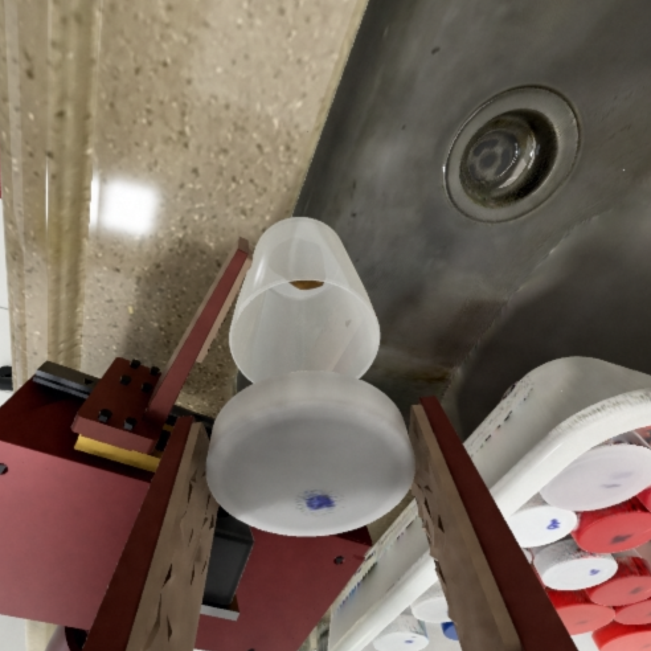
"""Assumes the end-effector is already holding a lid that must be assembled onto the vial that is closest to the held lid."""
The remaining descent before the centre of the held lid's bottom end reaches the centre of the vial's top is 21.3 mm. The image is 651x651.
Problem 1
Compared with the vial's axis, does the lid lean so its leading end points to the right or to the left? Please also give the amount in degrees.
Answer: 0°

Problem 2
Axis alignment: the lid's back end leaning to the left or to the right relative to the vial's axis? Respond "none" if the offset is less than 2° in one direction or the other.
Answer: none

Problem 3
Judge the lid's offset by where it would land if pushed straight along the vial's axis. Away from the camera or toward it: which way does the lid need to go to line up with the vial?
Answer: toward

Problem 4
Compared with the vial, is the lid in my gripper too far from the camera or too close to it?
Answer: It's too far from the camera.
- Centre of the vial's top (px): (304, 344)
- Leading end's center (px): (308, 443)
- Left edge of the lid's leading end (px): (213, 448)
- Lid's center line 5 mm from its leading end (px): (309, 463)
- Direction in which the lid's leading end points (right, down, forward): [-0.01, -0.48, 0.88]
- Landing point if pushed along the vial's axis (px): (305, 377)
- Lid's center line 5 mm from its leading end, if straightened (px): (309, 463)
